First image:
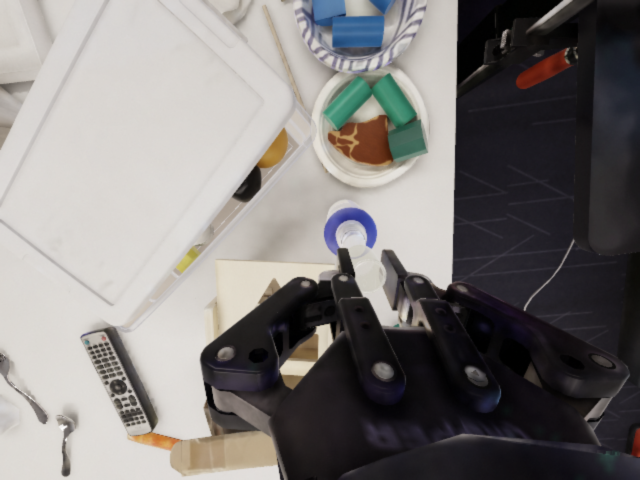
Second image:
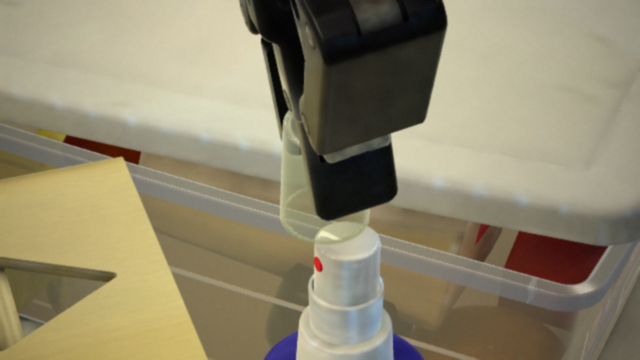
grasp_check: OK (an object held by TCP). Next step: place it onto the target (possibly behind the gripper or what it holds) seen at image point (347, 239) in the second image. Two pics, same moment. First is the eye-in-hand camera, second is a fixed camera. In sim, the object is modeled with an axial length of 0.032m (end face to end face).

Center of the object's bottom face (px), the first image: (359, 260)
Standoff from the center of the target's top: 12.5 mm
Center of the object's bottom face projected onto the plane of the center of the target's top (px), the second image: (324, 251)
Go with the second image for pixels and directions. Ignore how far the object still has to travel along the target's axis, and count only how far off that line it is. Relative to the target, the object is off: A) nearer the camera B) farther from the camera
A
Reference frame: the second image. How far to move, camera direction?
5.4 mm away from the camera.
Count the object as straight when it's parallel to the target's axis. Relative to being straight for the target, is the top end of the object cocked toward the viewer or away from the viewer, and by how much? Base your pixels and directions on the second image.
Toward the viewer, 4°
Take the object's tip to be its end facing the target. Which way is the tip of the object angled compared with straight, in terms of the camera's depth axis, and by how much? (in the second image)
Away from the camera, 4°
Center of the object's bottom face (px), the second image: (324, 215)
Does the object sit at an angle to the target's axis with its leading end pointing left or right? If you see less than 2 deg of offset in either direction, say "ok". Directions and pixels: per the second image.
ok
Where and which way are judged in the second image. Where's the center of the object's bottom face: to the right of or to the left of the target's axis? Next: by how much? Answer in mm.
6.3 mm left
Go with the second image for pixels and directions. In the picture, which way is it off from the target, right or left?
left
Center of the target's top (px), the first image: (354, 246)
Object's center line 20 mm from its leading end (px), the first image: (364, 270)
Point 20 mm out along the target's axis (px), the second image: (348, 181)
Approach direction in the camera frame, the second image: [0.00, 0.80, 0.60]
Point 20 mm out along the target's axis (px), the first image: (356, 253)
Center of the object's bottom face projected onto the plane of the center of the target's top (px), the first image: (357, 256)
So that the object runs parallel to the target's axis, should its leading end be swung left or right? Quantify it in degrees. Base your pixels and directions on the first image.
3 deg right
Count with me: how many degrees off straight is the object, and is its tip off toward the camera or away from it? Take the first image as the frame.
2 degrees, toward the camera.
